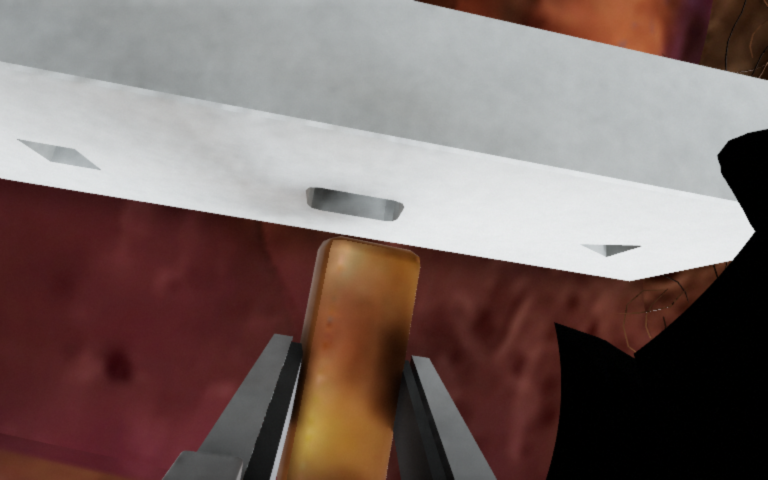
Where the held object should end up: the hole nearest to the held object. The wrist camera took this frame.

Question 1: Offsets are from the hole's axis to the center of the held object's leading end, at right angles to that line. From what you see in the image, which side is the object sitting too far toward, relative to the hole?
The right
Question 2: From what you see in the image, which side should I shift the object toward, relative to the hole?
The left
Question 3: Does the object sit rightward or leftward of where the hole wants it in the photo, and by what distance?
Rightward, 5.2 mm
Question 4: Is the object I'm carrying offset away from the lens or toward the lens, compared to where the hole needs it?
It's offset toward the lens.
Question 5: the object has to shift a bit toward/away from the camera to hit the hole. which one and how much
away, 6.2 mm
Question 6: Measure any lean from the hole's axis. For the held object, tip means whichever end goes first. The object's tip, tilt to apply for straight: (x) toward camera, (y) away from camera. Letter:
y
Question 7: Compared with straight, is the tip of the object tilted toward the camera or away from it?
The tip is tilted 7.8° toward the camera.
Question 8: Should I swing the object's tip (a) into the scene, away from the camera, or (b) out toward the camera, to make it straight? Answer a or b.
a
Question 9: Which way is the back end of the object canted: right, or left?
It's canted left.
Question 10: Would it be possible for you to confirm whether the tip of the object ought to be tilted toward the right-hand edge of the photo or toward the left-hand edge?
It ought to be tilted toward the left-hand edge.
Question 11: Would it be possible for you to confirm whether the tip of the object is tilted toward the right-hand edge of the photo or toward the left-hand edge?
It is tilted toward the right-hand edge.
